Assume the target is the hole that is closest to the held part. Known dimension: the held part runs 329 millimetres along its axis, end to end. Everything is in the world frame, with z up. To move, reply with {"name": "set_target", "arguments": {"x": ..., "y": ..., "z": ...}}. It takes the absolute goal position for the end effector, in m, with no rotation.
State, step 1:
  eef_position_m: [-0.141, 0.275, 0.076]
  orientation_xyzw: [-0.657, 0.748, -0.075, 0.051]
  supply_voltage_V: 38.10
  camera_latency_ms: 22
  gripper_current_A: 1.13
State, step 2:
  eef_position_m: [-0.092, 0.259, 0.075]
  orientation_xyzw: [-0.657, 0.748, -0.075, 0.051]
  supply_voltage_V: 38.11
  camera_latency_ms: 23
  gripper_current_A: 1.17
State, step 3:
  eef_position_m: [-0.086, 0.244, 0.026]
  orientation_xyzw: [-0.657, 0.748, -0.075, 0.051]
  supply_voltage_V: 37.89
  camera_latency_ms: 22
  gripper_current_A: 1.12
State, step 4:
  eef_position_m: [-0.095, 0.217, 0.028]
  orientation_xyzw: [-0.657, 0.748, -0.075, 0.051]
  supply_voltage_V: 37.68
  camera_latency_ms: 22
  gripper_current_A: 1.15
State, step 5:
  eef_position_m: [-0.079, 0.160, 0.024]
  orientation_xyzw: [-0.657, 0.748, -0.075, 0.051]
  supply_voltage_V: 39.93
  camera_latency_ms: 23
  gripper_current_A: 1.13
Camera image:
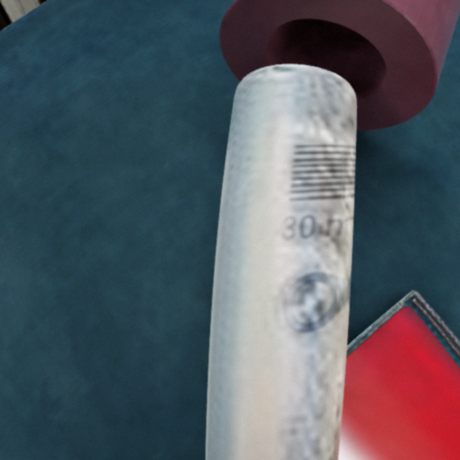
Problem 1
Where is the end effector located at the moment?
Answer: [-0.079, 0.160, 0.024]
